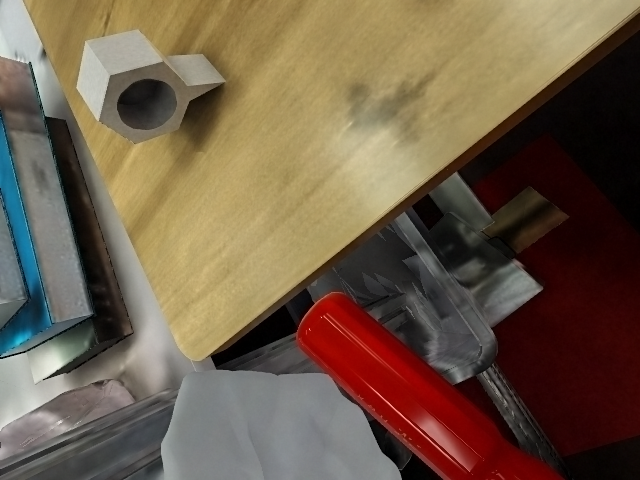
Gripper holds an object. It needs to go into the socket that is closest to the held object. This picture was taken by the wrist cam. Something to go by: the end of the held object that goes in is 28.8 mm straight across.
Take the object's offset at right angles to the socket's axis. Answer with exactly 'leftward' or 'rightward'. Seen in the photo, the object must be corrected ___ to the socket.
leftward

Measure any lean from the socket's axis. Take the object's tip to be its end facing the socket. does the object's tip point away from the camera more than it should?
no

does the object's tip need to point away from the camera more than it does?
yes

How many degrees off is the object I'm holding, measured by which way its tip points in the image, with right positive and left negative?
-12°

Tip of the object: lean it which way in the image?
Right

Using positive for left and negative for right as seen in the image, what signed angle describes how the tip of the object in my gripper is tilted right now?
12°

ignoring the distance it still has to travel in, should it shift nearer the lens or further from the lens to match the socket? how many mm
nearer the lens, 10.0 mm

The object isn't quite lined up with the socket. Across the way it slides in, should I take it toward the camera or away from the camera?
toward
